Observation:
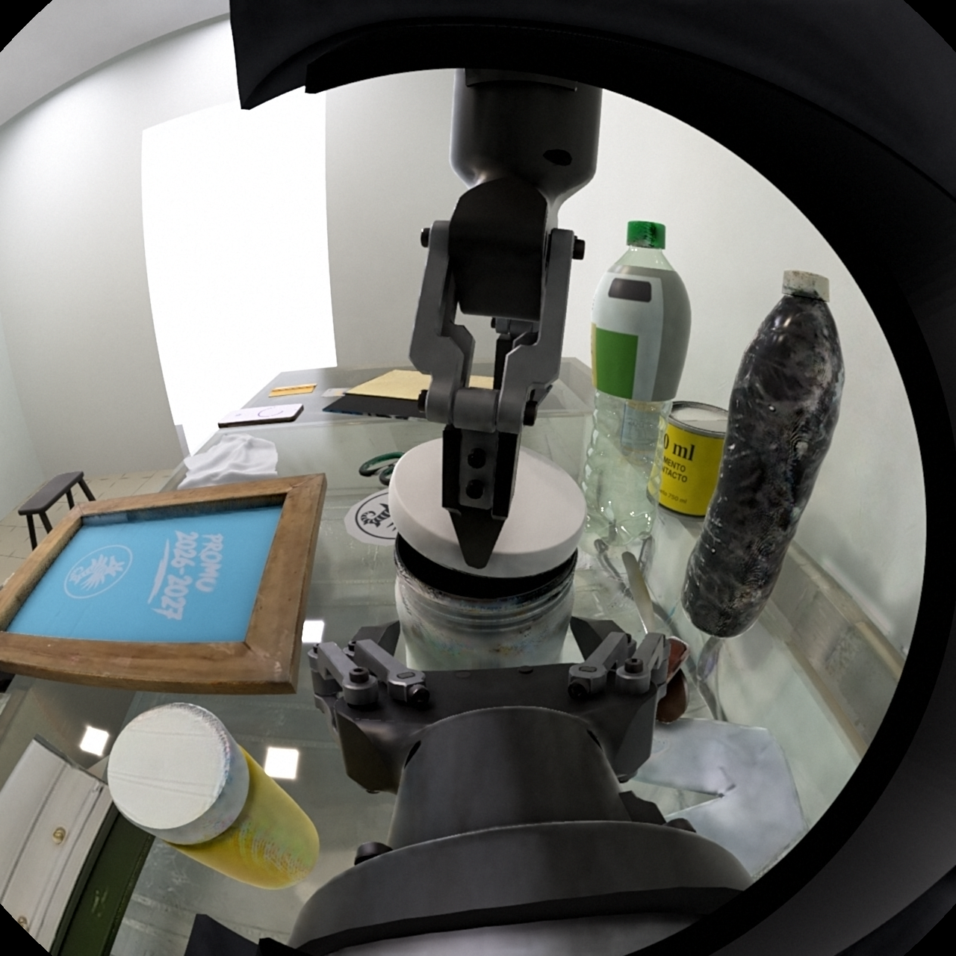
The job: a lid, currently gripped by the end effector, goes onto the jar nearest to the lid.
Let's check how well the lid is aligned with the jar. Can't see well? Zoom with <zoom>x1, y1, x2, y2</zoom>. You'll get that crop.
<zoom>310, 380, 660, 730</zoom>
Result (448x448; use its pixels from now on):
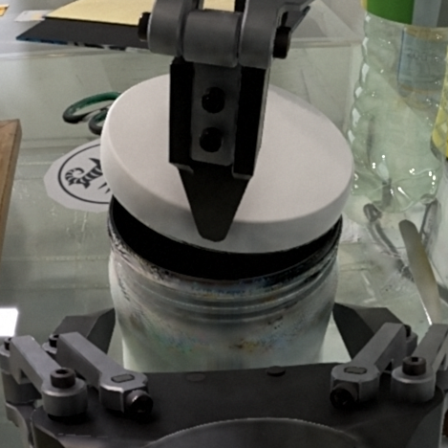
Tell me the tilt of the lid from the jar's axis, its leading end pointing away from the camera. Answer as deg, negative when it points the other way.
+5
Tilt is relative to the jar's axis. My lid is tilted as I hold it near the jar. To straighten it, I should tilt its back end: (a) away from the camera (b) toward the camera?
a
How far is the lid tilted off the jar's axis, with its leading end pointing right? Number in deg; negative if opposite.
-10
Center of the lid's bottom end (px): x=226, y=162
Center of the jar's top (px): x=224, y=200
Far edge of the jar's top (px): x=225, y=142
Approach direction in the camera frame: [0.00, 0.88, 0.47]
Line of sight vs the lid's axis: 53°
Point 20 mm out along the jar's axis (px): x=224, y=153
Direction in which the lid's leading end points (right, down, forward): [-0.17, 0.82, 0.55]
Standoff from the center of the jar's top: 16.1 mm
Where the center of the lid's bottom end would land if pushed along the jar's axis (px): x=225, y=200
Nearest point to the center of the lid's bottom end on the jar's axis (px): x=224, y=163
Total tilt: 12°
